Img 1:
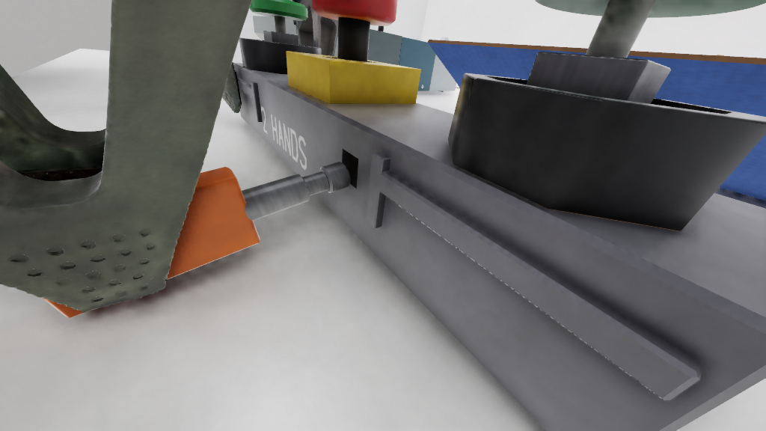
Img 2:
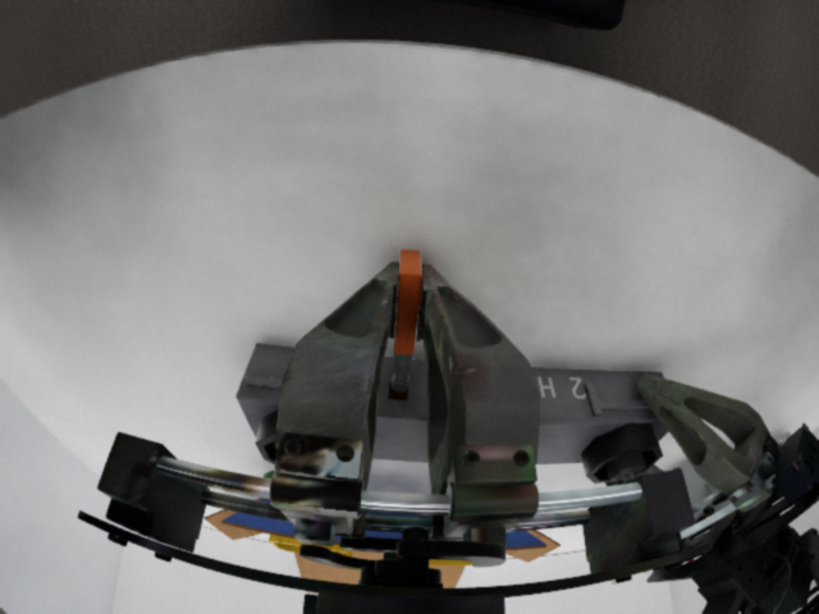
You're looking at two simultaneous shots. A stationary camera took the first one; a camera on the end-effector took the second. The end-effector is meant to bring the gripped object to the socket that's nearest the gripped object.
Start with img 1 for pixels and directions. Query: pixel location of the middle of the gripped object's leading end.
[344, 174]

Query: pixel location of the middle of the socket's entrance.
[349, 168]

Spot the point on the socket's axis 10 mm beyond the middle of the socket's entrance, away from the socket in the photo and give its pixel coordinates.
[318, 173]

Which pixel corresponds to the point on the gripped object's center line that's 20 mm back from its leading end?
[279, 195]

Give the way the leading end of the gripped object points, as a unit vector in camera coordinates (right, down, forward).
[0.80, -0.36, 0.48]

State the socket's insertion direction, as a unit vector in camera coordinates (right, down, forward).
[0.81, -0.24, 0.54]

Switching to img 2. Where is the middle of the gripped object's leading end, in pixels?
[400, 387]

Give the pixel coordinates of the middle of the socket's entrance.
[398, 391]

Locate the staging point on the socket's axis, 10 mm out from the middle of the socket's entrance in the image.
[400, 379]

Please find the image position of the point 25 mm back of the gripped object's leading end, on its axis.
[403, 346]

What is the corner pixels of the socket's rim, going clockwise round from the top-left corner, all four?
[389, 383], [409, 384], [408, 400], [388, 399]

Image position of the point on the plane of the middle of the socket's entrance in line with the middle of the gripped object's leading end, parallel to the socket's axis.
[399, 388]

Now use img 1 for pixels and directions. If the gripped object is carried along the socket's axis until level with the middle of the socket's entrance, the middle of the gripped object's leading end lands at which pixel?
[348, 173]

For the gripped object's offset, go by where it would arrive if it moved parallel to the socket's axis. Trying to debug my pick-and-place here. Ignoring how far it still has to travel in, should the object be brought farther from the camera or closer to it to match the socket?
Closer

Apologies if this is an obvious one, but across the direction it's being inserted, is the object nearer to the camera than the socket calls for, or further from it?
further

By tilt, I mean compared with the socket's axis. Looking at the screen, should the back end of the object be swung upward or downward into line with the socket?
upward

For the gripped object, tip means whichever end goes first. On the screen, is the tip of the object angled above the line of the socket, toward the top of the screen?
Yes

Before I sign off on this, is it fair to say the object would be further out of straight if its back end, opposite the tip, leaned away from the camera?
Yes

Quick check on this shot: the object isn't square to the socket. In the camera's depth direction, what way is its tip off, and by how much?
Toward the camera, 2°
